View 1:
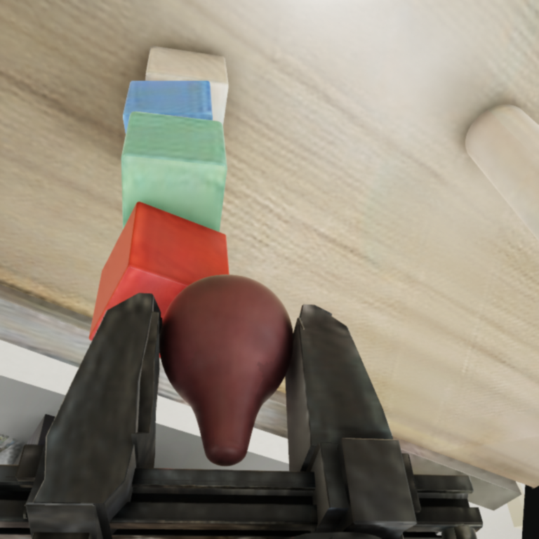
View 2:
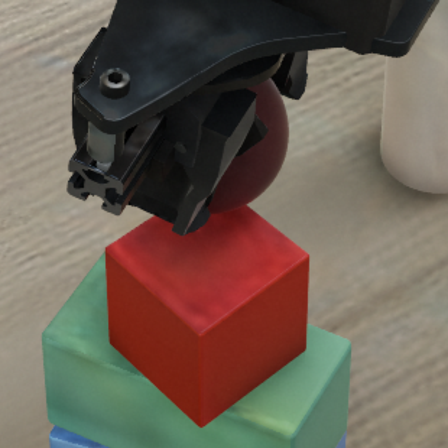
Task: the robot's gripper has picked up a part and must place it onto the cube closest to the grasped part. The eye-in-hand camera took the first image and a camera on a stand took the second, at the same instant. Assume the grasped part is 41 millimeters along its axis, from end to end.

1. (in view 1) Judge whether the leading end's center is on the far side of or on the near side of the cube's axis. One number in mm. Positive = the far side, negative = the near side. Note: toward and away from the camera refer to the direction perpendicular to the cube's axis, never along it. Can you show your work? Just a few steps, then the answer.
View 1: leading end at (227, 314), cube at (159, 319)
View 2: leading end at (206, 160), cube at (205, 252)
Let g be the gap along the axis, d the offset away from view 1's camera, and s the offset to the right in view 1
s ≈ 17.5 mm
In view 1 it looks -2.0 mm out along the axis: 0.7 g + 0.71 d - 0.06 s = -2.0
In view 2 it looks 18.3 mm out along the axis: 0.66 g - 0.31 d + 0.69 s = 18.3
Solving: g = 6.0 mm, d = -7.3 mm
Answer: -7.3

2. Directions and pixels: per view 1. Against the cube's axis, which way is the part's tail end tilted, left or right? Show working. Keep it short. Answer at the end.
Leading end at (227, 314)
30 mm back along its center line: (226, 414)
If it were straight, that would be at (234, 412)
The difference has a component of 7.6 px left
At about 4.66 px/mm, that's 7.6 / 4.66 = 1.6 mm
Its tail end leans asin(1.6 / 30) = 3° that way, so its leading end points right
Answer: Left

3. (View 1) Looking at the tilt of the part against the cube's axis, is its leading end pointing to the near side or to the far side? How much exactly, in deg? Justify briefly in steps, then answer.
If it were straight, the part would be seen about 44° from end-on
It's seen about 45° from end-on
Its tail end leans 45 - 44 = 1° to the far side, so its leading end points to the near side
Answer: 1 degree to the near side
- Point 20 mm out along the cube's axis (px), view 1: (156, 378)
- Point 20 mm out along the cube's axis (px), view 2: (204, 183)
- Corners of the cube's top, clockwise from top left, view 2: (97, 250), (210, 173), (313, 255), (200, 335)
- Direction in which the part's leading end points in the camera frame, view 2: [0.02, 0.61, 0.79]
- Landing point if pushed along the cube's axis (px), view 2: (206, 181)
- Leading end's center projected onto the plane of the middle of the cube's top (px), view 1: (225, 298)
